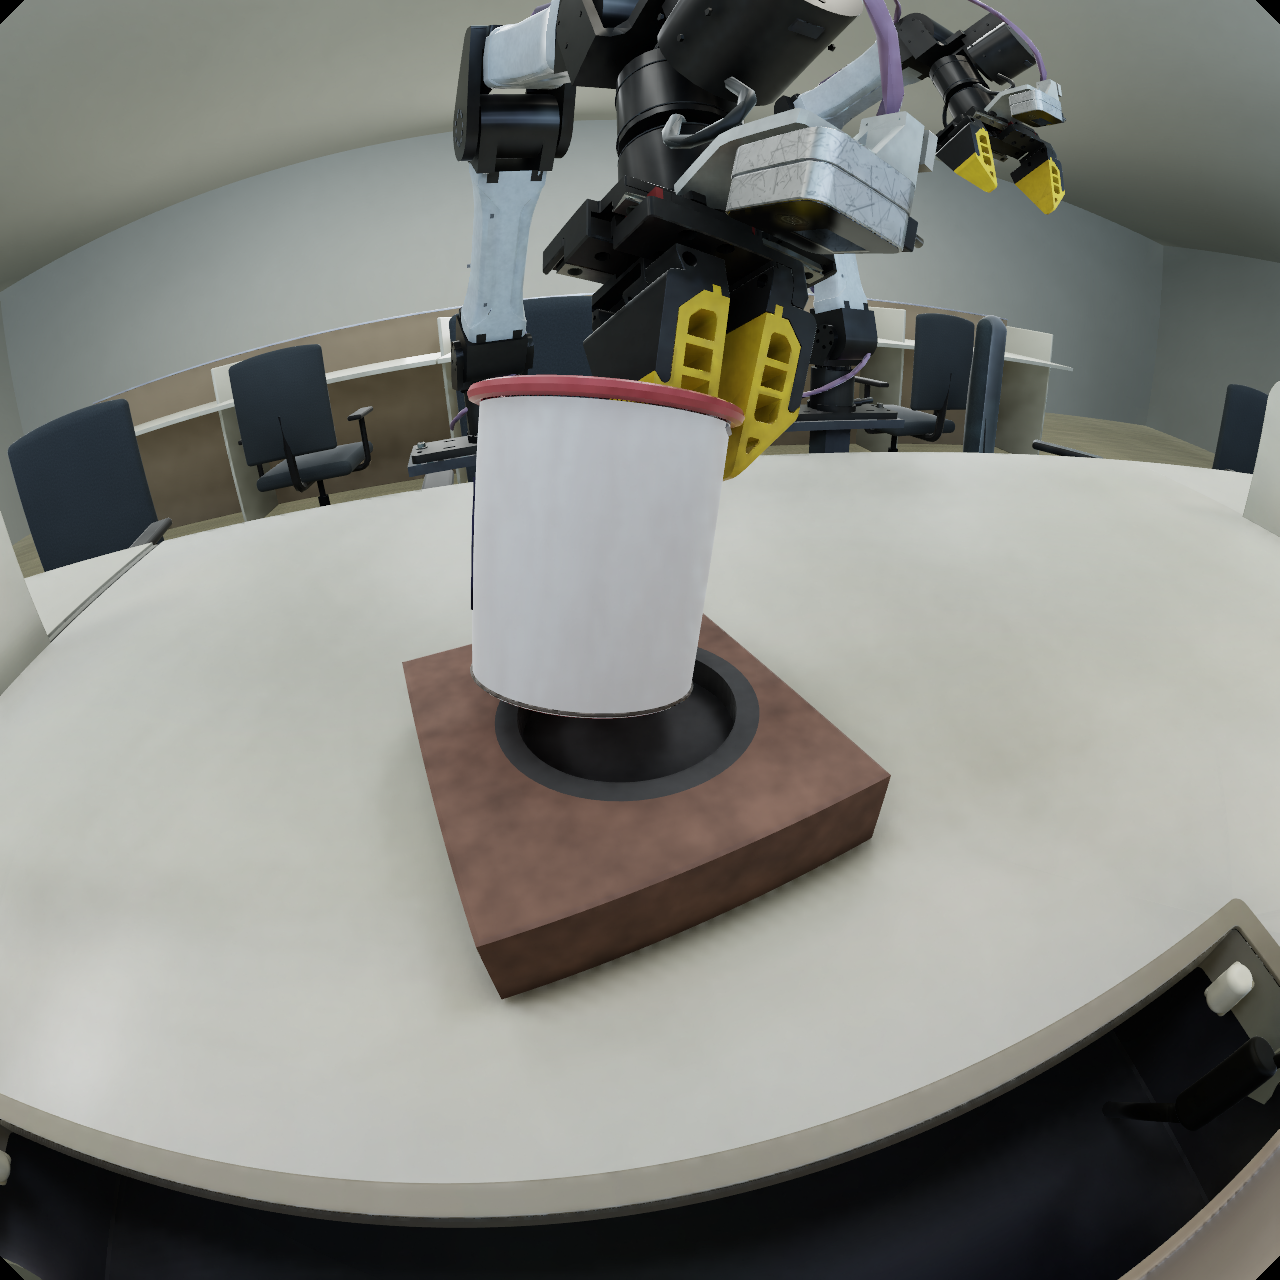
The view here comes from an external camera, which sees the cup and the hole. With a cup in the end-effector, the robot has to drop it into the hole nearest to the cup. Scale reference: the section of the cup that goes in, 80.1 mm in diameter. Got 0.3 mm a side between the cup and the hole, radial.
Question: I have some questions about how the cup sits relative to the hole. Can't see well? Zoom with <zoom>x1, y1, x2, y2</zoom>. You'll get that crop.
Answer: <zoom>270, 340, 880, 950</zoom>
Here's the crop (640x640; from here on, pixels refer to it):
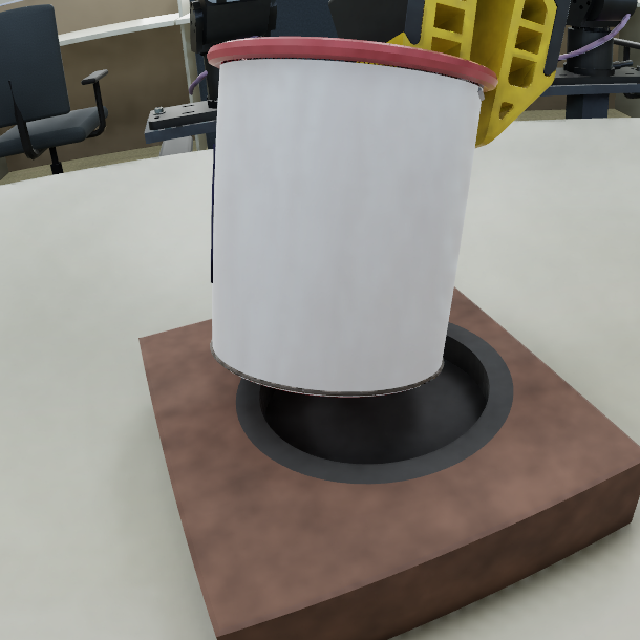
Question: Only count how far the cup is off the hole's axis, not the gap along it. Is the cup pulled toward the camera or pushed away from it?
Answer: pushed
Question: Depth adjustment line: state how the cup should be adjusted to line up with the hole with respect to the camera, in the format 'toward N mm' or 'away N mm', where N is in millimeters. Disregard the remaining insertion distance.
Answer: toward 3 mm
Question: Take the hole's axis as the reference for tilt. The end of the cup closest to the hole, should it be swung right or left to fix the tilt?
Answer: It should be swung right.
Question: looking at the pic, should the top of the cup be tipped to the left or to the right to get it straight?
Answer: left
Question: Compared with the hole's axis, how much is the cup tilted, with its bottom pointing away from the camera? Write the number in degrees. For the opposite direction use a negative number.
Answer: -15
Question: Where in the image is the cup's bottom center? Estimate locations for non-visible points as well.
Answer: (327, 353)
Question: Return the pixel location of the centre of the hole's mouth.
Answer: (373, 383)
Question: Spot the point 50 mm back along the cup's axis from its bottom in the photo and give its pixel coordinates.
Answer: (339, 208)
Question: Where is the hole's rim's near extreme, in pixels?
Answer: (384, 463)
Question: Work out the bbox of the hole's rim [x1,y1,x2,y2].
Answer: [259, 322, 489, 463]
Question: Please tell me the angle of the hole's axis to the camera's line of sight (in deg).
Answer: 53°
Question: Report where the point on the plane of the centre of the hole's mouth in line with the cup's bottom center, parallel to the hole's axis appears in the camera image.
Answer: (330, 382)
